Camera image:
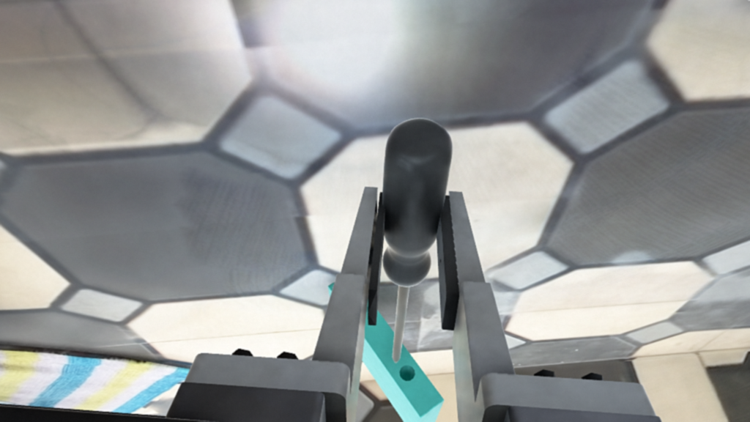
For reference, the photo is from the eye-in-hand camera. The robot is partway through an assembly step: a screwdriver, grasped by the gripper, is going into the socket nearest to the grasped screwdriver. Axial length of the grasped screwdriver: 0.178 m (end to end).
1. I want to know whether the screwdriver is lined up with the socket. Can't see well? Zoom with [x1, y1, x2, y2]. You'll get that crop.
[330, 310, 430, 410]
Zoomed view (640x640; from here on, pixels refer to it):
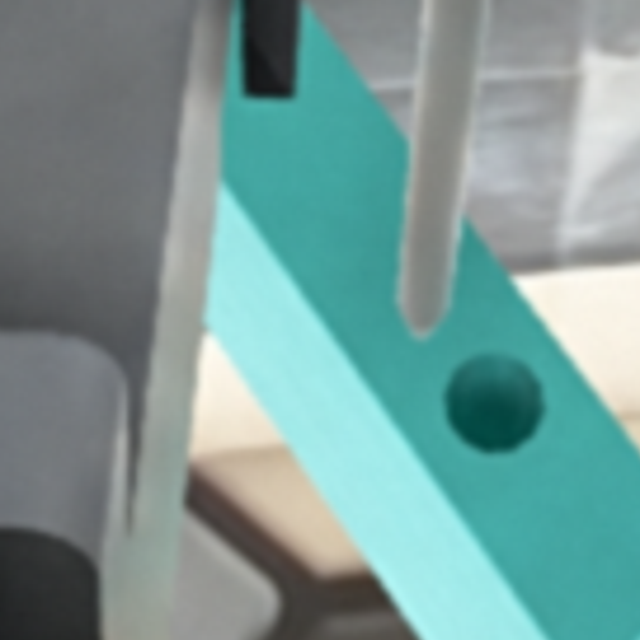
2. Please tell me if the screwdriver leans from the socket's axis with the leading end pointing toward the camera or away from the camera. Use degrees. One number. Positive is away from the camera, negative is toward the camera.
0
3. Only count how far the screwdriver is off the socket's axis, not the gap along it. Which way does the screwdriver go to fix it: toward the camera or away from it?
Away from the camera, 2.0 mm.
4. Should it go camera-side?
No.
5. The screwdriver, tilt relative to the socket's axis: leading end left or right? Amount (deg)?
Left, 1°
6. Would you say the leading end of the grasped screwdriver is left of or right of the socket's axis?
Left
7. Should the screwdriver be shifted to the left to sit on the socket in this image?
No
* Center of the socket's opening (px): (494, 402)
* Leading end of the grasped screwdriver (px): (420, 332)
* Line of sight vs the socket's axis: 17°
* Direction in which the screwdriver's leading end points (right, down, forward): [0.00, 0.57, 0.82]
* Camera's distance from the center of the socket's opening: 30.7 cm
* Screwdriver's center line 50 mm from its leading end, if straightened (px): (437, 112)
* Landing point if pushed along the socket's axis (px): (413, 412)
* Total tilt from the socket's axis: 1°
